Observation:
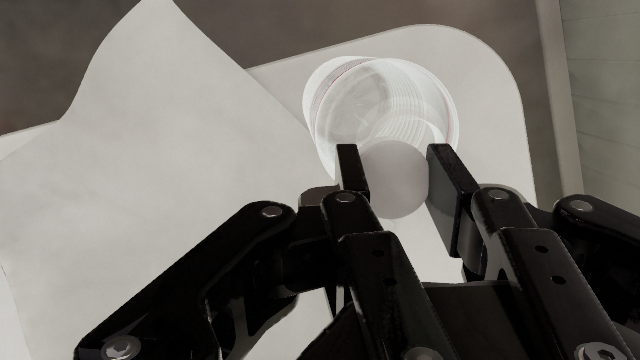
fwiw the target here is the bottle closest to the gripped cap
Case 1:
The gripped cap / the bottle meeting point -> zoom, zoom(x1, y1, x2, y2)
zoom(240, 70, 450, 280)
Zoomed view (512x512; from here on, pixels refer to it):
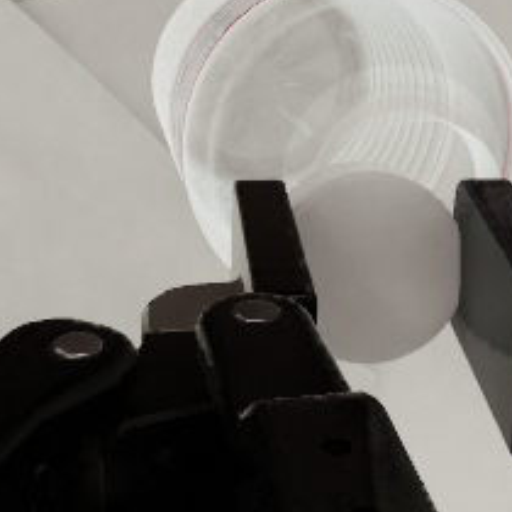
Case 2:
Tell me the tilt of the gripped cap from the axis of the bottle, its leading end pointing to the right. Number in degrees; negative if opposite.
+3.2
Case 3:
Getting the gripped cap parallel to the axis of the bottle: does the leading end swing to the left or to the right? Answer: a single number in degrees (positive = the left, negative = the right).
+3.2
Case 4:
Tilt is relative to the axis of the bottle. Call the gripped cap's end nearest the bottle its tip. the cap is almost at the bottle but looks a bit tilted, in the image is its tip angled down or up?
its tip is angled down.
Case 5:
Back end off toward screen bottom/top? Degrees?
Toward screen top, 5.1°
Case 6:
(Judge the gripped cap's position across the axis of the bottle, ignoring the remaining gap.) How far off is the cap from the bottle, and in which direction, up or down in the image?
7.3 mm down
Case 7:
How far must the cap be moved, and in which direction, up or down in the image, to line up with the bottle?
7.3 mm up
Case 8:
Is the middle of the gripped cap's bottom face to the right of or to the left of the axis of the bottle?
left
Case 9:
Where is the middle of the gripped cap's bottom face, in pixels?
(355,255)
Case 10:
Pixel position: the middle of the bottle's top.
(403,186)
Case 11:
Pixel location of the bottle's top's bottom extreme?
(399,274)
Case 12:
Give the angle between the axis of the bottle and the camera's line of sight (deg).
18.0°
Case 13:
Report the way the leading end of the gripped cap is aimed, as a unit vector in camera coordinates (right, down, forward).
[-0.03, -0.17, 0.99]
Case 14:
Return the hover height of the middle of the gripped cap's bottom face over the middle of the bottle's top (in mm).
15.0 mm
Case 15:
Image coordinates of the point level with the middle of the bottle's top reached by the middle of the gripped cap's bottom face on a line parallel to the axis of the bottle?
(335,232)
